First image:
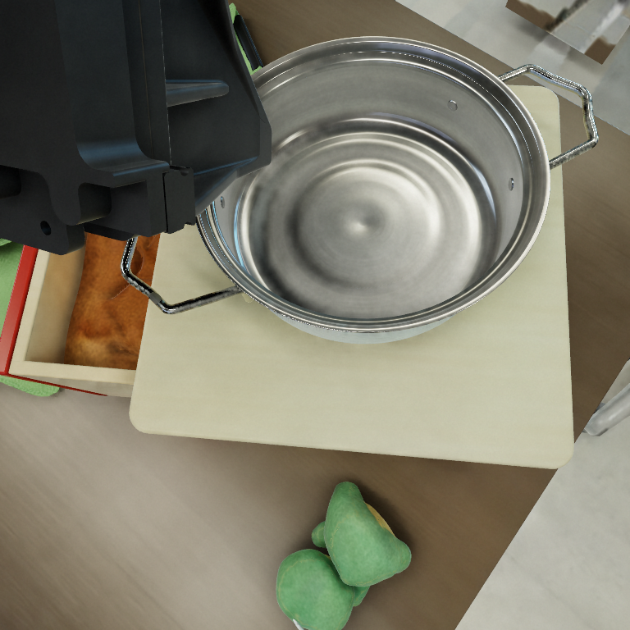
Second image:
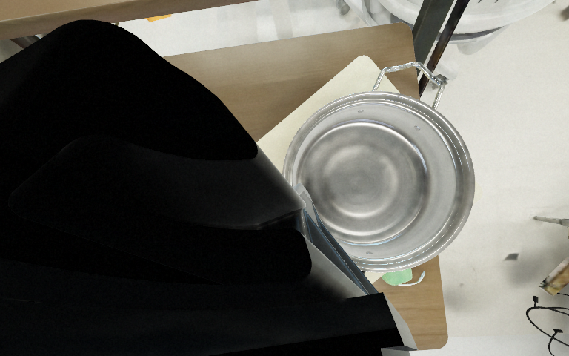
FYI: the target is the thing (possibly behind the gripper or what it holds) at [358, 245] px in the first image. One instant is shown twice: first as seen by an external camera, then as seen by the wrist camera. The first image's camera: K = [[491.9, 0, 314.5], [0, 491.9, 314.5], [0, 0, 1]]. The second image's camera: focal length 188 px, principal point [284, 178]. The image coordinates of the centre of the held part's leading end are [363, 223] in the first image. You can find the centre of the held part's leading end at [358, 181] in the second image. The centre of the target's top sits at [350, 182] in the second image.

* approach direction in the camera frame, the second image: [0.04, 0.00, 1.00]
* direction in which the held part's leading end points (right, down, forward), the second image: [0.16, 0.06, 0.99]
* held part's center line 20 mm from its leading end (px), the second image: [366, 180]
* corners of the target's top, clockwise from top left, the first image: [188, 68], [559, 85], [577, 472], [124, 431]
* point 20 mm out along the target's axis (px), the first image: [361, 221]
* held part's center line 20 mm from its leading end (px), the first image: [364, 187]
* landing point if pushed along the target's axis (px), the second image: [350, 181]
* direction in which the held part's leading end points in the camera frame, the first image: [0.08, 0.36, 0.93]
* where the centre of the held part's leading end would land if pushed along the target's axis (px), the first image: [360, 244]
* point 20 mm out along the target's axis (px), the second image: [359, 182]
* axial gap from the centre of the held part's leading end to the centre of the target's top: 17.7 mm

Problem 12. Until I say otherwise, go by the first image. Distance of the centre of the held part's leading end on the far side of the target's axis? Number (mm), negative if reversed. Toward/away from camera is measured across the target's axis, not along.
0.5

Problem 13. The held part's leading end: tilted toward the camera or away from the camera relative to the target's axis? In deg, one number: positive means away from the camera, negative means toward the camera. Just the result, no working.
-6

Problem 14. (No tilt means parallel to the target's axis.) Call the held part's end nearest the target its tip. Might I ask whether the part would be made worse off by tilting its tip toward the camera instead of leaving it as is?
Yes

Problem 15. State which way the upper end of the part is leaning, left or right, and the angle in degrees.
Left, 3 degrees
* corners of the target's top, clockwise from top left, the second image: [221, 170], [364, 50], [488, 194], [336, 313]

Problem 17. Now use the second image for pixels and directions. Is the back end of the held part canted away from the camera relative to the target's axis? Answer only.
no
